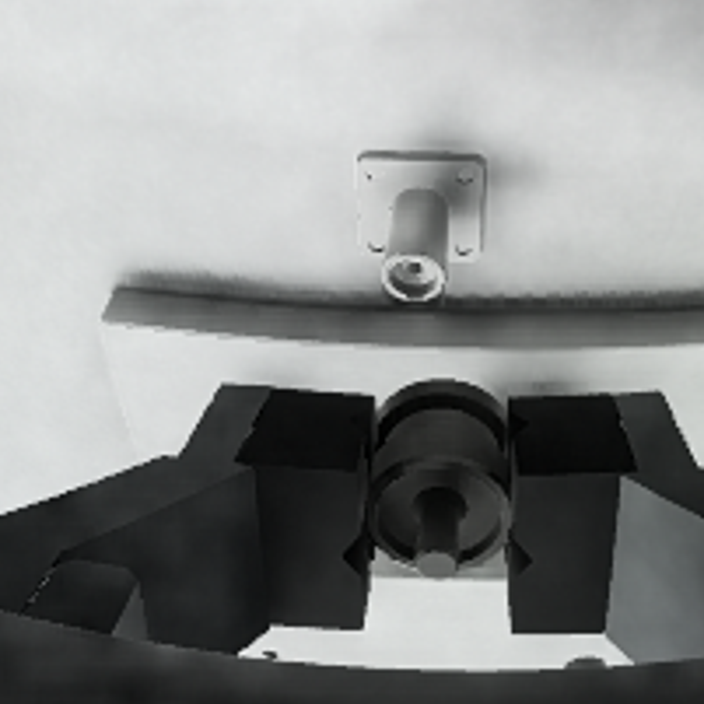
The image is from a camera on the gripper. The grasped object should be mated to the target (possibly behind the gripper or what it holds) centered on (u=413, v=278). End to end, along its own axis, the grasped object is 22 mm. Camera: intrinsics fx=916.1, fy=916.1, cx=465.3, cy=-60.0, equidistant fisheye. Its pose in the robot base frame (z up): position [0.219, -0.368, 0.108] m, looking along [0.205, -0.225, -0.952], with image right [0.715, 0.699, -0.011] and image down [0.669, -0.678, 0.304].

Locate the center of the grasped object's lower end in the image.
(442, 438)
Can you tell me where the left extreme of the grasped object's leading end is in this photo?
(370, 432)
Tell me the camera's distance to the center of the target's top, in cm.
11.9 cm
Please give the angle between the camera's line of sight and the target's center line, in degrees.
39.1°
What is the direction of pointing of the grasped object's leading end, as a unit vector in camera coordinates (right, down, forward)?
[0.00, 0.02, 1.00]
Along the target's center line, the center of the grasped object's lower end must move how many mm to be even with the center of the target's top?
28 mm
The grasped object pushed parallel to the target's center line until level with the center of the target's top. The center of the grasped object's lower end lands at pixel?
(449, 276)
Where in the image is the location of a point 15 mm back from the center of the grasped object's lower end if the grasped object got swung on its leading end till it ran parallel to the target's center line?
(437, 554)
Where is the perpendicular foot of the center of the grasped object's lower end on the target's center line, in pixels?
(398, 439)
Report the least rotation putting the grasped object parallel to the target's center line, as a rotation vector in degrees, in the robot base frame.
[14, 13, 0]
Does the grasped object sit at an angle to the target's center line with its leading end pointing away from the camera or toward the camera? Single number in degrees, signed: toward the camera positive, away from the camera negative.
-18.9
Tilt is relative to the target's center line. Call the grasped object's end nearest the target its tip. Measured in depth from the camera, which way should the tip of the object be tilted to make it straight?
Toward the camera
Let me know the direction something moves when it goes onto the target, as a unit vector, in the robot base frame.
[0.00, 0.00, -1.00]
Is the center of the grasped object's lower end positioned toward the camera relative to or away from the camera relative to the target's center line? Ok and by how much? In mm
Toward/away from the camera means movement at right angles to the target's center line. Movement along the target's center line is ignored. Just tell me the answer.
Toward, 1 mm
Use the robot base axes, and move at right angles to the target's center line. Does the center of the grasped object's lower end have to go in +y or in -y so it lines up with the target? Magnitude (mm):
-y, 3 mm
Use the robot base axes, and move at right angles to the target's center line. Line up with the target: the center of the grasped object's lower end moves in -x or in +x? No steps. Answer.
-x
